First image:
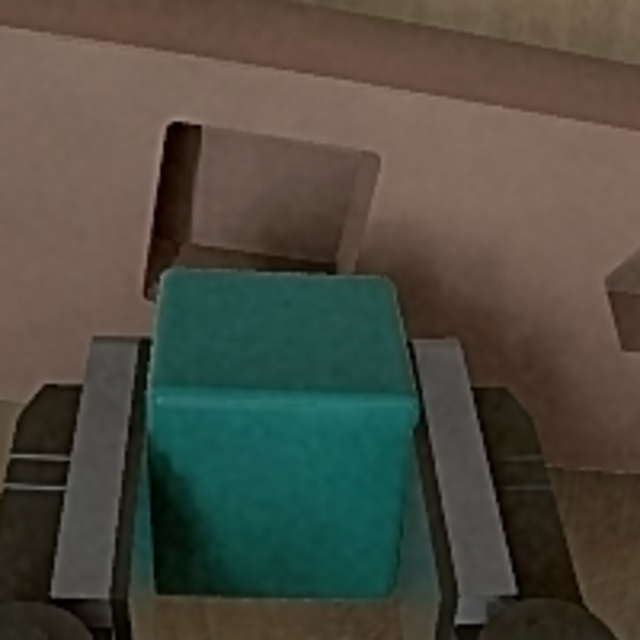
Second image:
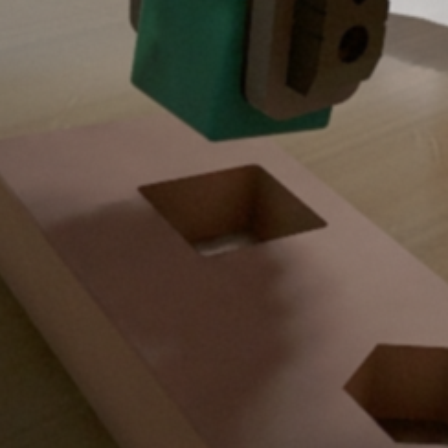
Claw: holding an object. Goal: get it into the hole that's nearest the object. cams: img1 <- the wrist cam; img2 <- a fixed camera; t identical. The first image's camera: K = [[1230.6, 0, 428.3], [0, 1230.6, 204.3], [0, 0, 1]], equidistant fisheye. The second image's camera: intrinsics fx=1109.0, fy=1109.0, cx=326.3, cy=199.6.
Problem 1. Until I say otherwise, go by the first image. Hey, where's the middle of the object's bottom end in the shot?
(271,368)
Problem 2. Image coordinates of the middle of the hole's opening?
(257,229)
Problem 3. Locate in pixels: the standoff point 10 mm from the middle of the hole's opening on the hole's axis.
(256,274)
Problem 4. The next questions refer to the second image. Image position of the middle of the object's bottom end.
(228,107)
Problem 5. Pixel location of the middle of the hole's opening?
(231,206)
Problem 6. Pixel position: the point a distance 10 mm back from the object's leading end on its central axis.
(238,55)
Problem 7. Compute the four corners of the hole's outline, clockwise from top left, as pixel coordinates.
(134,187), (257,163), (331,226), (201,257)
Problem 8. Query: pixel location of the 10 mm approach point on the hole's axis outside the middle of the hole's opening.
(235,160)
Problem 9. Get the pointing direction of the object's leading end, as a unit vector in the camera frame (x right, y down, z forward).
[-0.21, 0.88, 0.42]
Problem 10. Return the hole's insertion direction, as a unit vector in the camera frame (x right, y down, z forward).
[-0.12, 0.87, 0.48]
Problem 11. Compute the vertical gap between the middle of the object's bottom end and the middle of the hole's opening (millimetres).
22.7 mm
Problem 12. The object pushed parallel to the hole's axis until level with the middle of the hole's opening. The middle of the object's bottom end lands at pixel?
(219,216)
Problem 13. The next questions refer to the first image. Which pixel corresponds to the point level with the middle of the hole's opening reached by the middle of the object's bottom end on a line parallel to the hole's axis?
(271,258)
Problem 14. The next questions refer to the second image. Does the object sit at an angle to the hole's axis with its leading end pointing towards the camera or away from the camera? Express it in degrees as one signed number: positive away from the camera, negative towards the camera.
-4
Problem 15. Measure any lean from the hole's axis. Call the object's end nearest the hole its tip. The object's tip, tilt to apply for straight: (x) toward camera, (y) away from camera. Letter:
y
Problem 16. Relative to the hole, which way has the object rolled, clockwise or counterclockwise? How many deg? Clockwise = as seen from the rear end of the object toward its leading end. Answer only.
counterclockwise, 6°
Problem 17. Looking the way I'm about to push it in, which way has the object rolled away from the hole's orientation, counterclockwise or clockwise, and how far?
Counterclockwise, 6°.
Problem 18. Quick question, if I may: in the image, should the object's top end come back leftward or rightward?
It should come back 6° leftward.
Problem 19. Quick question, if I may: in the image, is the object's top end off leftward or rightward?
It is off 6° rightward.
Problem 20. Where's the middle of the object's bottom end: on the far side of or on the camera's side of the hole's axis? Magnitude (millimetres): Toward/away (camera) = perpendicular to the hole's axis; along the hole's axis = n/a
camera's side, 4.4 mm
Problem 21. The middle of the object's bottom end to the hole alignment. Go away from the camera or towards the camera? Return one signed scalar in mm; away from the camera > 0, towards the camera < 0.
4.4
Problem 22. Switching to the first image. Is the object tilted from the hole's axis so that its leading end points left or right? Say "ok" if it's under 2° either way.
ok
